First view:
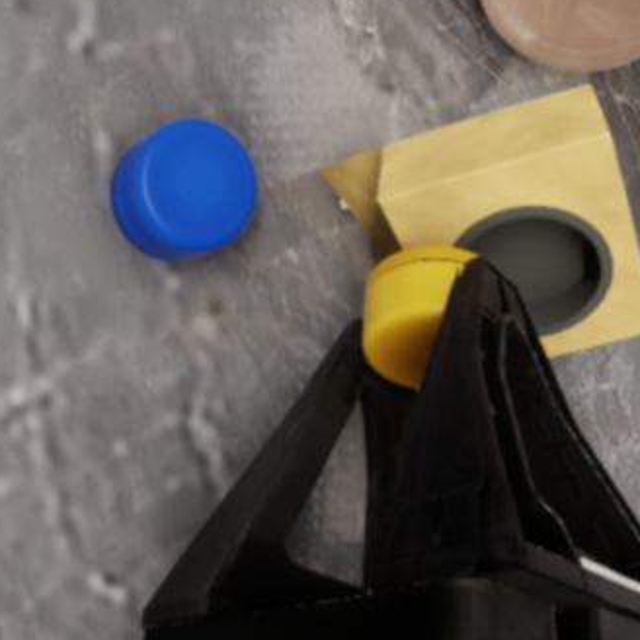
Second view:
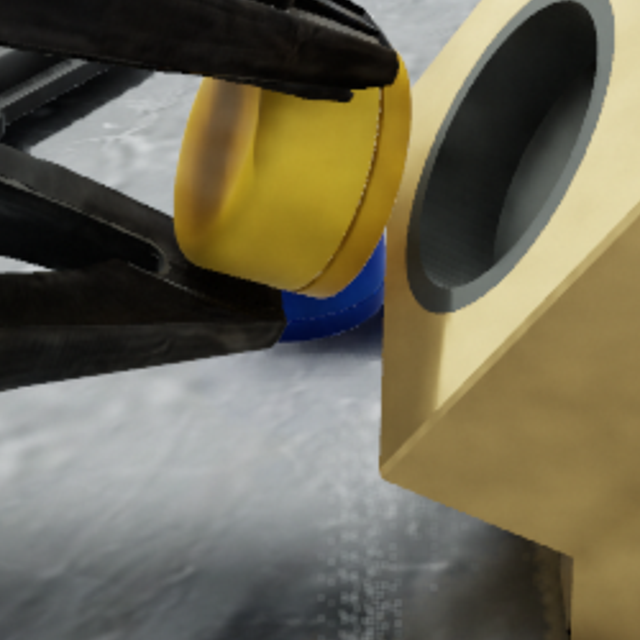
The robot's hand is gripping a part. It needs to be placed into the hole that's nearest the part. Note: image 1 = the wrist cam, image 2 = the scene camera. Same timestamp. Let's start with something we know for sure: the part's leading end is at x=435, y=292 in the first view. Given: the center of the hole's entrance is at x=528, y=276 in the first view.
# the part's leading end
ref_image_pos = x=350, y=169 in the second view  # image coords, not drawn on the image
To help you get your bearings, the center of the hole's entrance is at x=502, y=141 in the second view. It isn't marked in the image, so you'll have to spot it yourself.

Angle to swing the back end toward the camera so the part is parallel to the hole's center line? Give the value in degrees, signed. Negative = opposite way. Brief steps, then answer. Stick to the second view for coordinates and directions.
Leading end at x=350, y=169
10 mm back along its center line: x=271, y=147
If it were straight, that would be at x=274, y=133
The difference has a component of 2.0 px toward the camera
At about 2.23 px/mm, that's 2.0 / 2.23 = 0.9 mm
Its back end leans asin(0.9 / 10) = 5° that way, so its leading end points away from the camera
=> -5

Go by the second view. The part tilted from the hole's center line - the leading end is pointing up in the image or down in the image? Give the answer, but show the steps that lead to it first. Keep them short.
Leading end at x=350, y=169
10 mm back along its center line: x=271, y=147
If it were straight, that would be at x=274, y=133
The difference has a component of 13.7 px down in the image
At about 8.82 px/mm, that's 13.7 / 8.82 = 1.6 mm
Its back end leans asin(1.6 / 10) = 9° that way, so its leading end points up in the image
=> Up

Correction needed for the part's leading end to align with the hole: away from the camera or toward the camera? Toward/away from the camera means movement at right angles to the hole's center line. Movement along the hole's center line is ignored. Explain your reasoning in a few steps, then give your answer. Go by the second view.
The second view: leading end at x=350, y=169, hole at x=502, y=141
The first view: leading end at x=435, y=292, hole at x=528, y=276
Let g be the gap along the axis, d the offset away from the second view's camera, and s the offset downward in the second view
s ≈ 10.2 mm
In the second view it looks 14.3 mm out along the axis: 0.92 g + 0.38 d - 0.01 s = 14.3
In the first view it looks 0.6 mm out along the axis: 0.64 g - 0.55 d + 0.54 s = 0.6
Solving: g = 8.1 mm, d = 18.3 mm
=> Toward

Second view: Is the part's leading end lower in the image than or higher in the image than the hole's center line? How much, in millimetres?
10.2 mm lower
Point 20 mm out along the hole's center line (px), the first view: x=537, y=337
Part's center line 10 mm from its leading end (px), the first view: x=434, y=329
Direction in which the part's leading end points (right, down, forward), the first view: [0.00, -0.82, 0.58]
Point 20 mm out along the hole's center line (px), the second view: x=339, y=59
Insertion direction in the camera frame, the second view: [0.85, 0.43, 0.30]
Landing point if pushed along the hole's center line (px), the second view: x=408, y=197
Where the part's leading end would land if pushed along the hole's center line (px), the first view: x=435, y=269

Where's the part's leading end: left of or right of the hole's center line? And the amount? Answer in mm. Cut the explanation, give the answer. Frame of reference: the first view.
20.7 mm left

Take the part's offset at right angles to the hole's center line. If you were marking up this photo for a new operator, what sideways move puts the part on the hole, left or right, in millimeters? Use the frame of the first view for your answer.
Right, 20.7 mm
